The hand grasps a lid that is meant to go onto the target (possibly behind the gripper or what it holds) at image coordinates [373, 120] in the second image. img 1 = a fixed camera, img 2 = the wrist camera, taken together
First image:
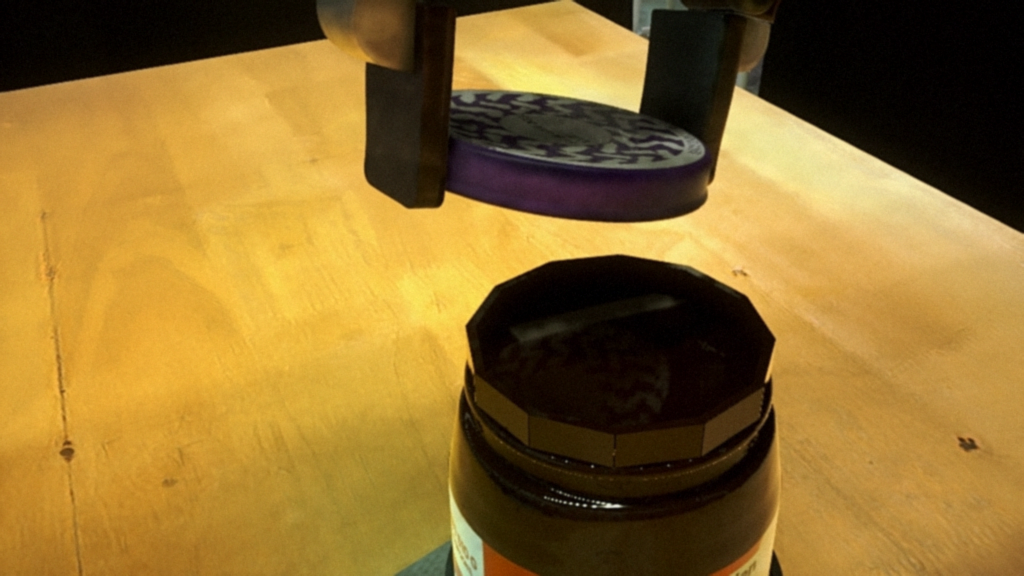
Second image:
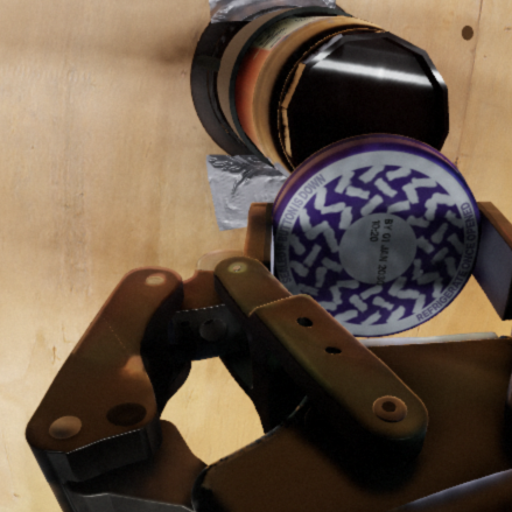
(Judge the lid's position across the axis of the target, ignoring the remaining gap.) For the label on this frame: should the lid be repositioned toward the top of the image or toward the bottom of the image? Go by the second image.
Top
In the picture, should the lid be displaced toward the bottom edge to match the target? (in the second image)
No
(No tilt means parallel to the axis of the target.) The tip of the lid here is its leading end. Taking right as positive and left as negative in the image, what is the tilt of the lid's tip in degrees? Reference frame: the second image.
13°
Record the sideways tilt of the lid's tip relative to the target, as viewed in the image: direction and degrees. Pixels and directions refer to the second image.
Right, 13°
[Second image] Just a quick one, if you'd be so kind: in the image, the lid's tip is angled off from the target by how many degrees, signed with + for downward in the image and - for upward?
-3°
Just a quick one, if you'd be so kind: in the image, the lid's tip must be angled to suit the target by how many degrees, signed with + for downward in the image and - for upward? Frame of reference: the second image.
+3°
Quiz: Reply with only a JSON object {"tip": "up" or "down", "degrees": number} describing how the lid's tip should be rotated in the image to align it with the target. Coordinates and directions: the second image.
{"tip": "down", "degrees": 3}
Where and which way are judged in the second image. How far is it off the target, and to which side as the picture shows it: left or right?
6.4 mm to the left
